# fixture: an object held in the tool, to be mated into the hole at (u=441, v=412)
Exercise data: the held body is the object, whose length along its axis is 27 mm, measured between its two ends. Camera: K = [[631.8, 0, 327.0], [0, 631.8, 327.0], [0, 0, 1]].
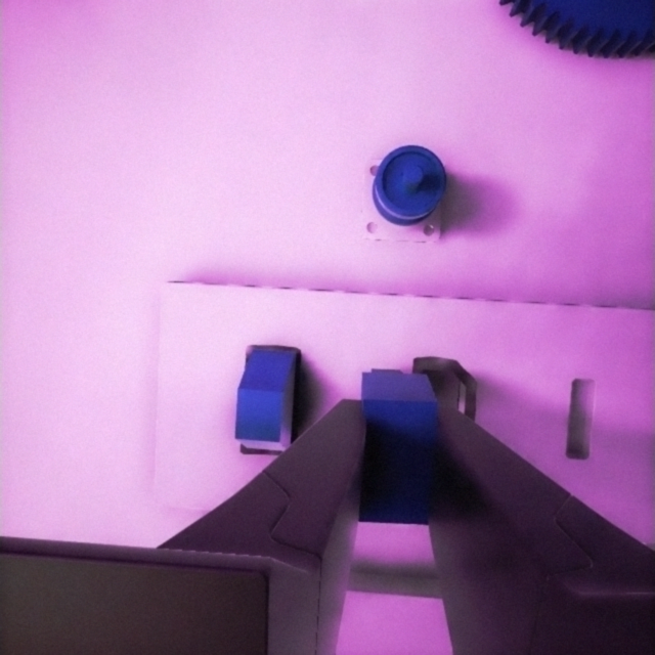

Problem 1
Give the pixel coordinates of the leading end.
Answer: (388, 409)
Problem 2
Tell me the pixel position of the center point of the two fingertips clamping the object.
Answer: (387, 430)
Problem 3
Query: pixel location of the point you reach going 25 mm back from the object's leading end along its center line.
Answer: (396, 459)
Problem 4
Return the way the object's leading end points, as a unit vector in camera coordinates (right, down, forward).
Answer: [0.04, -0.20, 0.98]
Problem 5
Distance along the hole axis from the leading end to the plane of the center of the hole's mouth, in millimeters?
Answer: Hard to tell from nearly end-on: about 4 to 19 mm. A look from the side would help.
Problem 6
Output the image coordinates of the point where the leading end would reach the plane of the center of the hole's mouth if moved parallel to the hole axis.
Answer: (387, 401)
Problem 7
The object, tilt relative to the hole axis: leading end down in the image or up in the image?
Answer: Up
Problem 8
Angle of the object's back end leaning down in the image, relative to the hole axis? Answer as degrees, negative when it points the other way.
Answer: +7
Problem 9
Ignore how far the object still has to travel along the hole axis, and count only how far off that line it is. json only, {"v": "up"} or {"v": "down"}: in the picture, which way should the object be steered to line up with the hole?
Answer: {"v": "down"}
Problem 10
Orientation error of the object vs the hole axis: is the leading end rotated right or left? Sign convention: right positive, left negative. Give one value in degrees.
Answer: -1
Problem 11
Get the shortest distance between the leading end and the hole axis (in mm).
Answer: 11.8 mm
